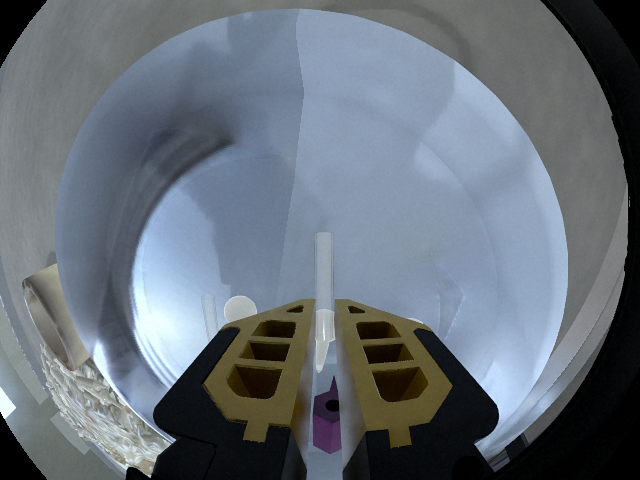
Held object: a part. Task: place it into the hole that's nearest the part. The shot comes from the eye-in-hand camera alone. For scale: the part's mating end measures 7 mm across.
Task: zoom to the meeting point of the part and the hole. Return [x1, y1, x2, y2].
[190, 230, 420, 460]
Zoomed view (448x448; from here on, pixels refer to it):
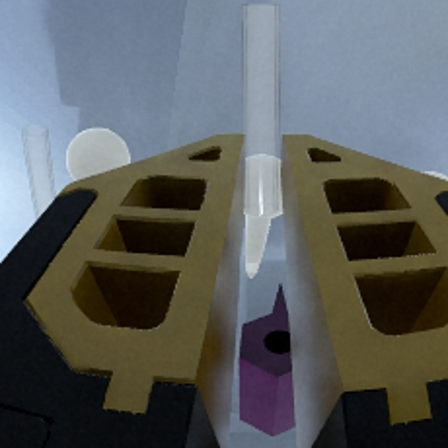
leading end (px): (260, 208)
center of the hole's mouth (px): (279, 341)
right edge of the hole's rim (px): (295, 342)
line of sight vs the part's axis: 63 degrees
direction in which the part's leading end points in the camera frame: [0.00, 1.00, 0.08]
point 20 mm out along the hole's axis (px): (283, 292)
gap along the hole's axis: 43.8 mm
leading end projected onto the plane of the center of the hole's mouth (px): (257, 336)
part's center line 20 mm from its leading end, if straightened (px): (262, 123)
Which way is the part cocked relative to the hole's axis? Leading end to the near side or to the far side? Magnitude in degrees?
12 degrees to the near side
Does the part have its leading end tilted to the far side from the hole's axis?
no
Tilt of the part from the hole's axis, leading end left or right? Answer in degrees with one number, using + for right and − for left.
1
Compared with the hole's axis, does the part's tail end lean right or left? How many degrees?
1 degree left
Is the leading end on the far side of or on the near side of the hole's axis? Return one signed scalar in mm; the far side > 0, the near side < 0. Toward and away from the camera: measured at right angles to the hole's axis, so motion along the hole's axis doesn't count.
1.5
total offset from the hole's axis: 5.7 mm
